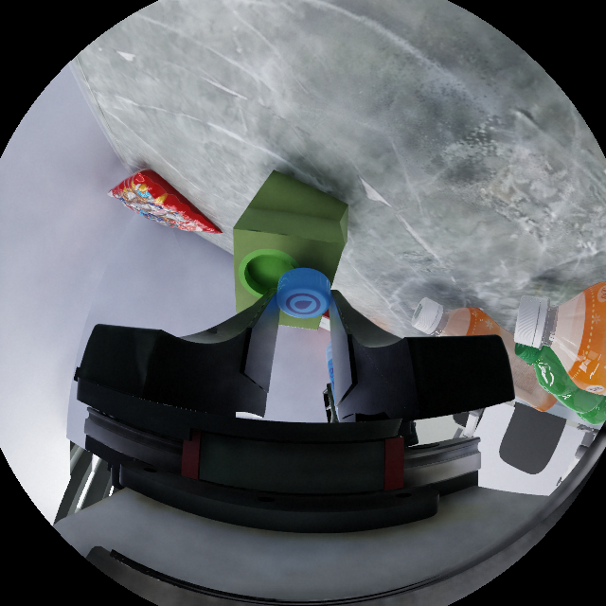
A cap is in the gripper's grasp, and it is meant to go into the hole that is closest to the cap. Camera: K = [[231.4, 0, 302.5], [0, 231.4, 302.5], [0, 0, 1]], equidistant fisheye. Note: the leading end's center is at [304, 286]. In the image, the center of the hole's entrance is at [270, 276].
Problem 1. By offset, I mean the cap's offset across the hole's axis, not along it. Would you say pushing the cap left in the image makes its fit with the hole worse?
No
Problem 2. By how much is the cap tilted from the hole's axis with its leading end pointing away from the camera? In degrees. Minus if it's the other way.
-7.8
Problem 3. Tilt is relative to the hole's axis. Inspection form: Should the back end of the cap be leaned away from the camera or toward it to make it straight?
The back end should be leaned 7.8° toward the camera.
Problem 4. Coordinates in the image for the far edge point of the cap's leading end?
[300, 302]
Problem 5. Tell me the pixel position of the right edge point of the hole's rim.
[296, 280]
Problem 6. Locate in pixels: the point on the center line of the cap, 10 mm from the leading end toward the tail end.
[303, 299]
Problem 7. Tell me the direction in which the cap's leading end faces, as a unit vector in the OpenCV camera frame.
[0.05, -0.78, 0.62]
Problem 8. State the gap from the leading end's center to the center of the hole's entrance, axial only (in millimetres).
5.1 mm
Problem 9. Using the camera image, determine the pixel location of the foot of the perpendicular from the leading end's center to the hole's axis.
[268, 281]
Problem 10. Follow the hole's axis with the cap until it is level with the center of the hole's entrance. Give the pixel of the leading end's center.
[304, 281]
